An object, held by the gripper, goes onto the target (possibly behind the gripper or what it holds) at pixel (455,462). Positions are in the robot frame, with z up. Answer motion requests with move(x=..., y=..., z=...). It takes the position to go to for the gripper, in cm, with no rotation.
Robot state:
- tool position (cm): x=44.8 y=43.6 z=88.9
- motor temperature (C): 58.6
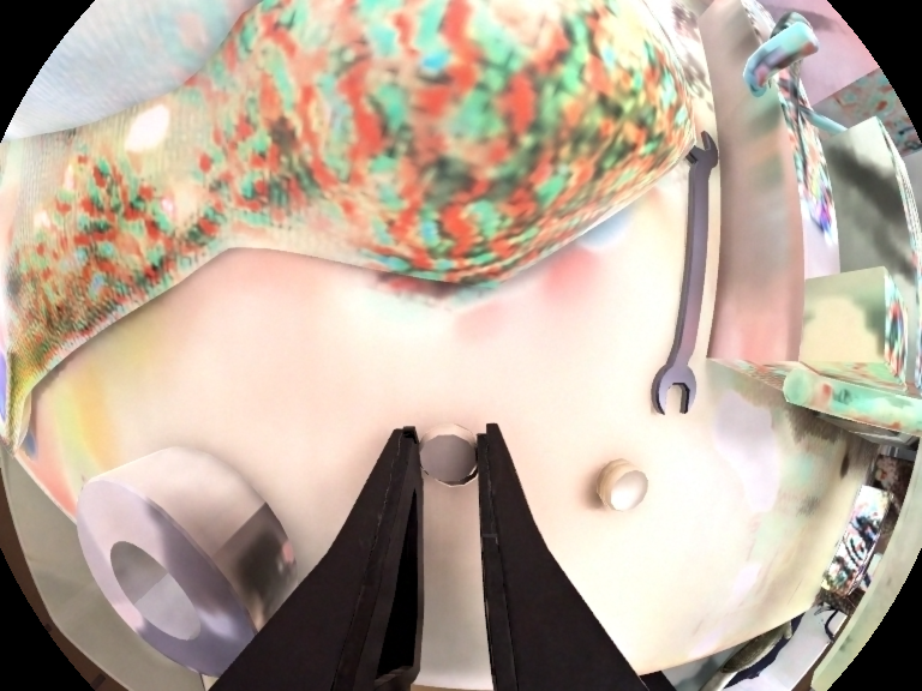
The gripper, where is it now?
x=44.8 y=43.6 z=88.9

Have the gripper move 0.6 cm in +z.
move(x=44.8, y=43.6, z=89.5)

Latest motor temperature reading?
58.6 C
